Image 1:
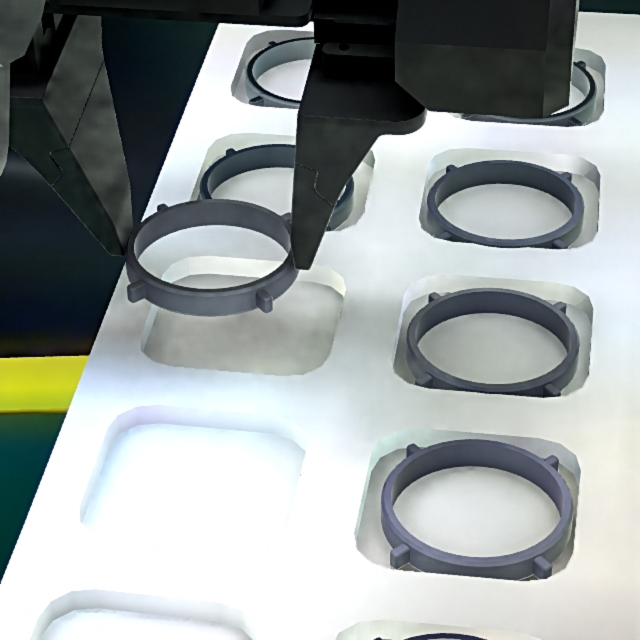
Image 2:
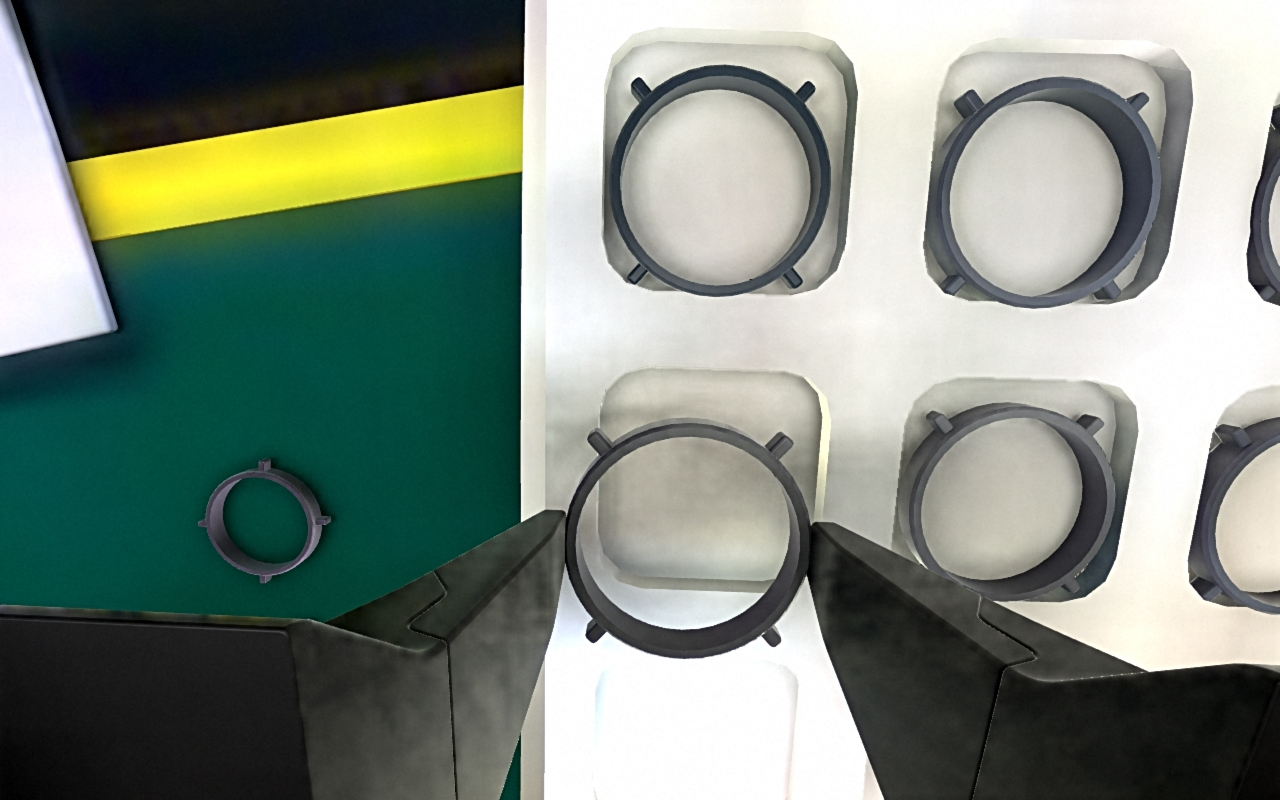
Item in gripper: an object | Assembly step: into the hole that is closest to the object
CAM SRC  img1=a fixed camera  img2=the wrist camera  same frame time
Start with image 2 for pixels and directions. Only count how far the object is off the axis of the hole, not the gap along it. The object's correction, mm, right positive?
8 mm
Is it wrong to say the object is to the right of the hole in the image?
Yes
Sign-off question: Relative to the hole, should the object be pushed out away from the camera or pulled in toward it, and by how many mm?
In toward the camera, 2 mm
